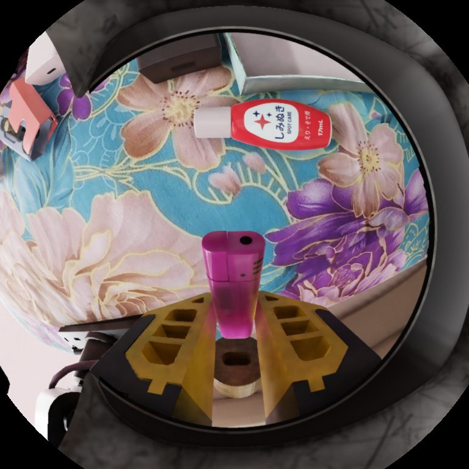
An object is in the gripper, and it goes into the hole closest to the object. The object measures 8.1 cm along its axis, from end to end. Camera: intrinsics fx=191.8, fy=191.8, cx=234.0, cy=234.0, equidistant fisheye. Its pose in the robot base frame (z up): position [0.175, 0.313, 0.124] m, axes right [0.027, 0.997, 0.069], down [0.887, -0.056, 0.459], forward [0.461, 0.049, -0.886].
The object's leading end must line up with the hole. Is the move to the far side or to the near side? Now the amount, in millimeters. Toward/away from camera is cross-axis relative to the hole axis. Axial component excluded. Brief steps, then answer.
Leading end at (236, 331), hole at (236, 358)
Gap along the axis ≈ 20.7 mm
Pushed straight in, it lands at (236, 346)
Its miss has a component of 11.7 px to the far side
Scale that way ≈ 1.19 px/mm
Offset = 11.7 / 1.19 = 9.8 mm
Answer: Near side, 9.8 mm

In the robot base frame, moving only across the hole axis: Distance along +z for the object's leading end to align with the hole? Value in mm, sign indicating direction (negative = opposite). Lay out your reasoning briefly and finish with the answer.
Move right ≈ -0.4 mm, along [0.00, 1.00, 0.04]
Move to the far side ≈ -9.8 mm, along [0.00, 0.04, -1.00]
z: -0.4 × 0.04 + -9.8 × -1.0 = 9.8 mm
Answer: +9.8

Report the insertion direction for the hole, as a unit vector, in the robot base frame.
[1.00, 0.00, 0.00]

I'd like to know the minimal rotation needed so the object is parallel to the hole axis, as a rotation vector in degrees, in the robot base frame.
[0, -14, -1]

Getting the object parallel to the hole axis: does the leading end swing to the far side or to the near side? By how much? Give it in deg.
Near side, 14 degrees

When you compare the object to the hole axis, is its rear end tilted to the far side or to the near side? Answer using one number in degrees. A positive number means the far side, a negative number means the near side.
-14

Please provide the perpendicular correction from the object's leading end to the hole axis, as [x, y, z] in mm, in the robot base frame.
[0.0, -0.8, 9.8]

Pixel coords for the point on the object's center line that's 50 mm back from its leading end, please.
(234, 292)

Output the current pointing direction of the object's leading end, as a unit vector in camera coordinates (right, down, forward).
[0.02, 0.75, 0.66]

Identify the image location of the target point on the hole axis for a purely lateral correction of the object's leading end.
(236, 344)

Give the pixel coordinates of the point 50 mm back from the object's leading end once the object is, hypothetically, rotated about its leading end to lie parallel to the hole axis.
(233, 272)

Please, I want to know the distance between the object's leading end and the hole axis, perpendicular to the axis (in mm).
9.9 mm
